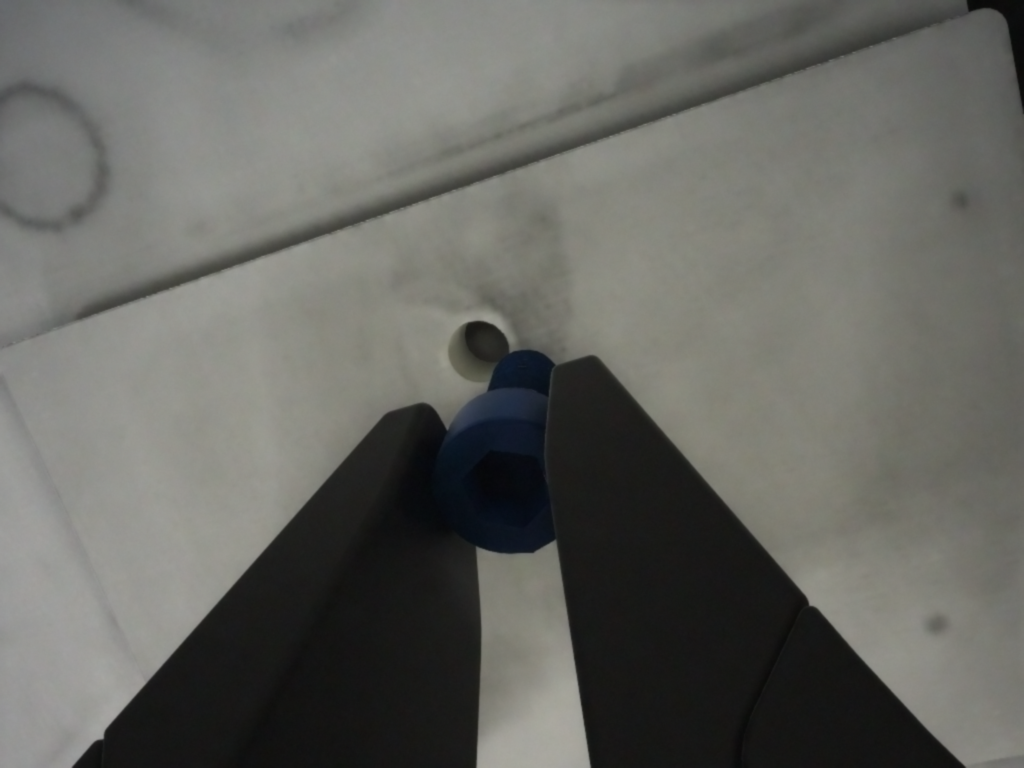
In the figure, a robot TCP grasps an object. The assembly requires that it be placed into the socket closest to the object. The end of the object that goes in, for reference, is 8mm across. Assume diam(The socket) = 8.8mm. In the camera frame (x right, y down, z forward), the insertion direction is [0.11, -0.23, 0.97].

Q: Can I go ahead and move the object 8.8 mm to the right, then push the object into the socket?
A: No. That move goes the wrong way. Swing the object's rear end 2 degrees to the left and 5 degrees toward the top of the picture, pivoting on its leading end. Shift the object 8.8 mm to the left. Then slide it straight in.

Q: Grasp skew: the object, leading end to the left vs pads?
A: yes
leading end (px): [526, 381]
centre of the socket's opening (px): [478, 351]
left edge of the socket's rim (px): [448, 351]
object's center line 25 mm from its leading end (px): [509, 474]
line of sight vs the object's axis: 19 degrees

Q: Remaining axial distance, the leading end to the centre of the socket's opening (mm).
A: Unclear from nearly end-on: about 18 to 29 mm. A look from the side would help.
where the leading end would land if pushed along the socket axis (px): [539, 349]
